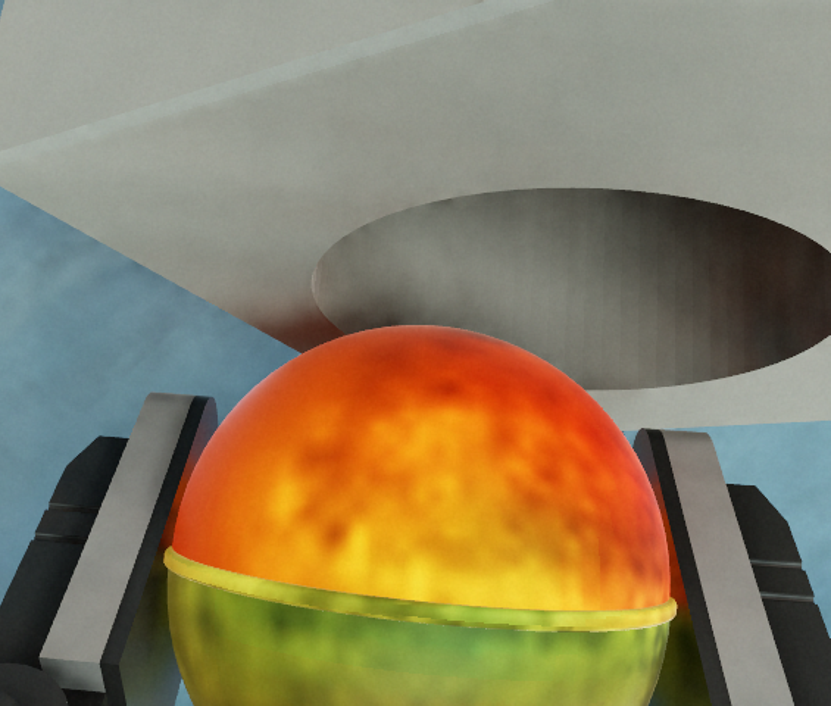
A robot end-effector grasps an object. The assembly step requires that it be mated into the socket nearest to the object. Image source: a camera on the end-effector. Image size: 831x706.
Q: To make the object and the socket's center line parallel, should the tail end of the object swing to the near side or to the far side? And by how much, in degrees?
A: 13.2° to the near side

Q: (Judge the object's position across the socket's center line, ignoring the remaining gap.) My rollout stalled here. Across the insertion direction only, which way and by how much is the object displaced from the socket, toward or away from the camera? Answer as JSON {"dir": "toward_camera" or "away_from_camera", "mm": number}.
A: {"dir": "away_from_camera", "mm": 1.4}

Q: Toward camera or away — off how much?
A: 1.4 mm away from the camera.

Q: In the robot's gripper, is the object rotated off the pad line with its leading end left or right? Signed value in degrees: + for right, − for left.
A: 1.0
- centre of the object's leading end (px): (437, 328)
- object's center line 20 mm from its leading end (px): (420, 526)
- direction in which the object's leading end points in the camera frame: [0.09, -0.99, 0.09]
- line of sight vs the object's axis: 82.8°
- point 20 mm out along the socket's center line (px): (559, 513)
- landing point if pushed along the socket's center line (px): (438, 311)
